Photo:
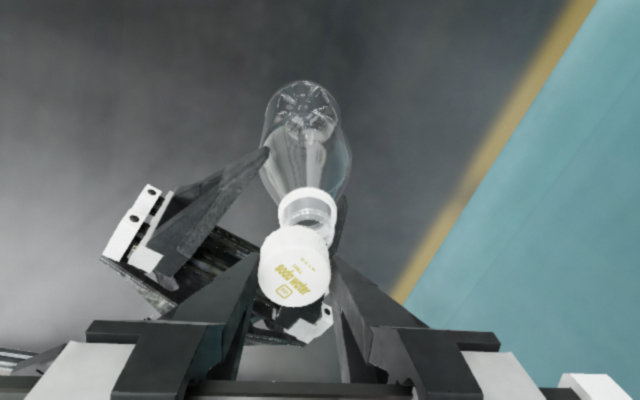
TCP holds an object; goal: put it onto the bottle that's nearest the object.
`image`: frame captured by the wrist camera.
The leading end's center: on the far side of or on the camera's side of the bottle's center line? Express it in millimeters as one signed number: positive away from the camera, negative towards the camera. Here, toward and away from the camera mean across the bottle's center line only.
-3
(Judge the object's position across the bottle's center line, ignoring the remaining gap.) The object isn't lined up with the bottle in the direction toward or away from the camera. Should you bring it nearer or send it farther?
Farther
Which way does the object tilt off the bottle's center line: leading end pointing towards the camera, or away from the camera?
away
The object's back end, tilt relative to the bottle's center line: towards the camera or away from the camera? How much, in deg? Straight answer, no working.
9° towards
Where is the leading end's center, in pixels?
(294, 255)
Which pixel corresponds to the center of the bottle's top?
(308, 237)
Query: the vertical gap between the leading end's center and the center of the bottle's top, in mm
17
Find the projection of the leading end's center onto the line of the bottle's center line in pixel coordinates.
(309, 260)
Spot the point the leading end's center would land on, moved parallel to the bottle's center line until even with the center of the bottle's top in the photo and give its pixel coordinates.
(294, 232)
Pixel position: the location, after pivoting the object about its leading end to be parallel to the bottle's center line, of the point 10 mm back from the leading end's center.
(294, 270)
